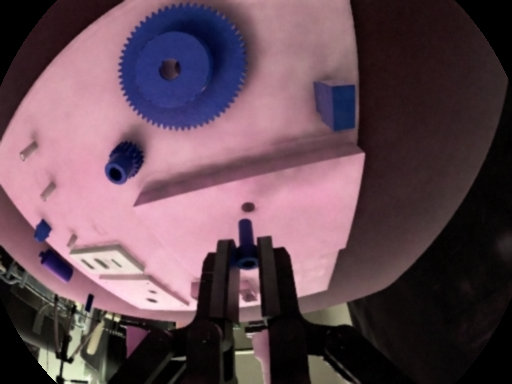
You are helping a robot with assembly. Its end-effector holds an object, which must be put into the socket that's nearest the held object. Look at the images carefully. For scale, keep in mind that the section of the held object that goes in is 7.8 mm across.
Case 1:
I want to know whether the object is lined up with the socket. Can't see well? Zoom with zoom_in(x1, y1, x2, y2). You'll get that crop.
zoom_in(190, 180, 290, 280)
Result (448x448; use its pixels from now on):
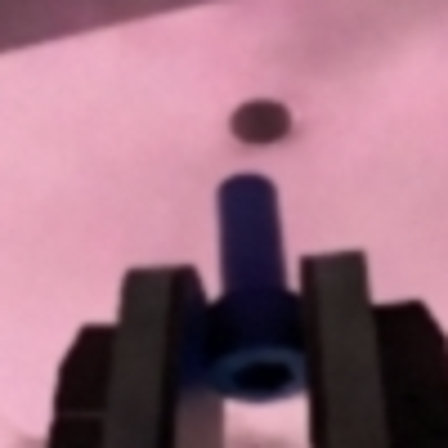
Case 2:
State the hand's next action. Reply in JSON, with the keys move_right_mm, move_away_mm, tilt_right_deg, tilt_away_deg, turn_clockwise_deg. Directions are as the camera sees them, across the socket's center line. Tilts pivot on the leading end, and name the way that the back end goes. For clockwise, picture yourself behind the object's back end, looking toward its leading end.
{"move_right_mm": 2.7, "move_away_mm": 0.3, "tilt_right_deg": 0, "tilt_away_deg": 1, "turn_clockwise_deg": 0}
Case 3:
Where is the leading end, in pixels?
(246, 191)
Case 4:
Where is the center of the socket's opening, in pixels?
(261, 123)
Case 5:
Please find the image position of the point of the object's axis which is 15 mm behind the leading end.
(255, 288)
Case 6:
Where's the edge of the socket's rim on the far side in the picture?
(263, 145)
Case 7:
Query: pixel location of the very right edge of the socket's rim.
(292, 120)
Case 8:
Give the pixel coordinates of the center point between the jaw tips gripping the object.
(258, 360)
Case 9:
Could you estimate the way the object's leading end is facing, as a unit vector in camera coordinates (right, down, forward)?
[-0.10, -0.62, 0.78]
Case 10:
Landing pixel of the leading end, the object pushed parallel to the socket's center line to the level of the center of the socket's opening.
(241, 123)
